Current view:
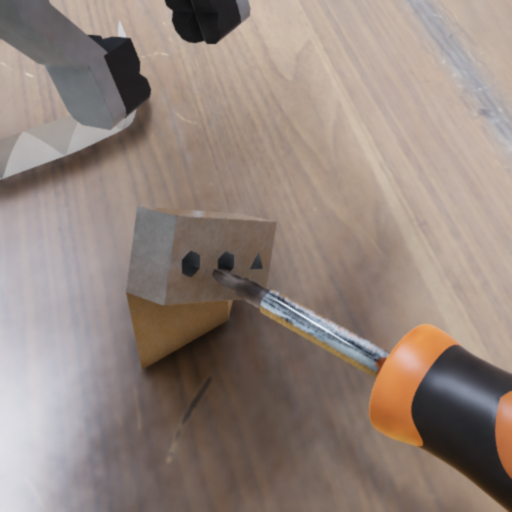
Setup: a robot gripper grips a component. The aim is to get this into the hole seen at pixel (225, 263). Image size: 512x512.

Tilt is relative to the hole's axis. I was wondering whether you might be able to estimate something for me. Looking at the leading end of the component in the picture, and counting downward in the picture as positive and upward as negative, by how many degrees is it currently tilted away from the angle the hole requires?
-9.9°

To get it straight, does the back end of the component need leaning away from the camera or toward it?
Toward the camera

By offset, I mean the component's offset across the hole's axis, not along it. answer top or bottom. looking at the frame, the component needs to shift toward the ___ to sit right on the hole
top

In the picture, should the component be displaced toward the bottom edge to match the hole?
No

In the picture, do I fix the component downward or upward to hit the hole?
Fix it upward in the picture.

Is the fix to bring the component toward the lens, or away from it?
Away from the lens, 9 mm.
